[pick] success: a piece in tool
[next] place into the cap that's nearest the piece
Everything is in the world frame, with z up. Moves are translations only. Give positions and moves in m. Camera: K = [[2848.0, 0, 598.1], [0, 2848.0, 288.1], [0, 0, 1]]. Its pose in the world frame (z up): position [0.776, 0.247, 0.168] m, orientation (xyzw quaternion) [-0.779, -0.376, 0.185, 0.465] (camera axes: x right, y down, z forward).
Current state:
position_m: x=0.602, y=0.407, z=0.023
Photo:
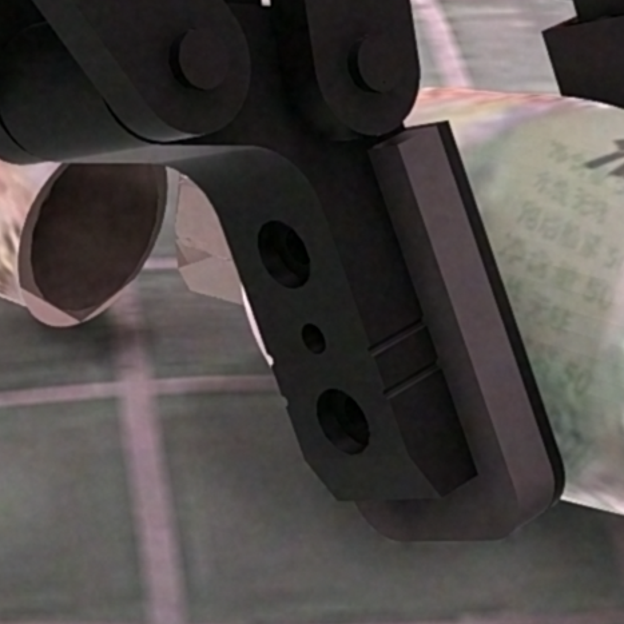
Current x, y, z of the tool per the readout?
x=0.602, y=0.407, z=0.023

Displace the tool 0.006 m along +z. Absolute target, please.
x=0.602, y=0.407, z=0.029
